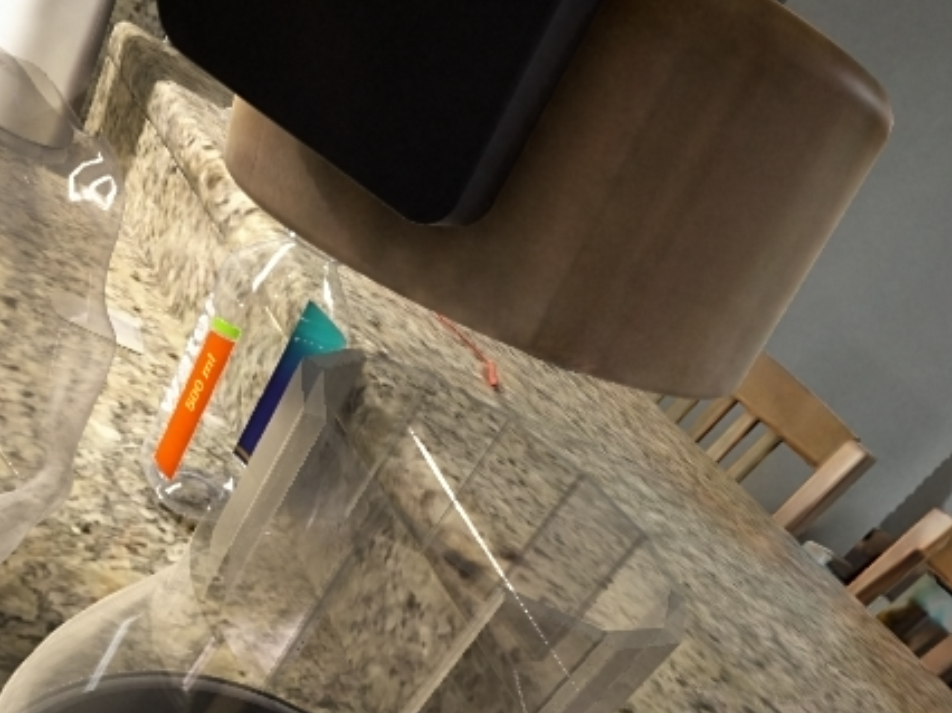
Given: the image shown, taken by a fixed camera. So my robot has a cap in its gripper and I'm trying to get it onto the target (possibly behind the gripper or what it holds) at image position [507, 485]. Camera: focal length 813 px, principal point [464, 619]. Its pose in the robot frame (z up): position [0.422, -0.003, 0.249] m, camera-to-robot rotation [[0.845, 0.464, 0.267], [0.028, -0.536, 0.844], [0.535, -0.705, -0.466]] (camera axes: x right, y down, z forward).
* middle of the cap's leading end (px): [493, 269]
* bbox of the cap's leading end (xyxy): [221, 153, 734, 404]
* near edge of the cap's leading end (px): [436, 317]
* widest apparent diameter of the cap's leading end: 563 px
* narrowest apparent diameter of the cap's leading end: 105 px
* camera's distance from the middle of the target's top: 7.8 cm
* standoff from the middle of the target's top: 14.0 mm
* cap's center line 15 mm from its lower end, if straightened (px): [592, 107]
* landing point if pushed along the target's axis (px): [417, 395]
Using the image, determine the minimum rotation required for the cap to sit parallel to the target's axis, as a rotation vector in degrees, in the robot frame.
[-1, 10, 0]
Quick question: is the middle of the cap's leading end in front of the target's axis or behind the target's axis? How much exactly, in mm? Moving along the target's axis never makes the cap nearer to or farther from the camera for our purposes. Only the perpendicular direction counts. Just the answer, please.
behind, 7.0 mm
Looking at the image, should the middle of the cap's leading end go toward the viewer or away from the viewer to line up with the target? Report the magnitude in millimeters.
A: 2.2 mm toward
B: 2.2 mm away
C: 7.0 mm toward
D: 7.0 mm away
C
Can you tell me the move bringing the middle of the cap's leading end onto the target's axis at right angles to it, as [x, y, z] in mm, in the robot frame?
[10.7, -8.8, 0.0]
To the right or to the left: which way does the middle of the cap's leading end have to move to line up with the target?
right
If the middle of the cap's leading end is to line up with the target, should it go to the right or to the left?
right
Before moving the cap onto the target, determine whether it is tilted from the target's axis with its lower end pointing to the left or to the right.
right
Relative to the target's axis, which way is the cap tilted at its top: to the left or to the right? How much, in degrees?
left, 10 degrees
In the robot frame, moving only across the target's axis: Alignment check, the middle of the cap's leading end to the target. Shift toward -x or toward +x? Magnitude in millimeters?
+x, 10.7 mm
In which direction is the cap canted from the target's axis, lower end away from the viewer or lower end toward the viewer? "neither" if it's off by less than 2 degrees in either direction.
away
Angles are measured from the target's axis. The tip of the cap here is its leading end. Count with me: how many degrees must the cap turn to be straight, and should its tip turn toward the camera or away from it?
3 degrees, toward the camera.
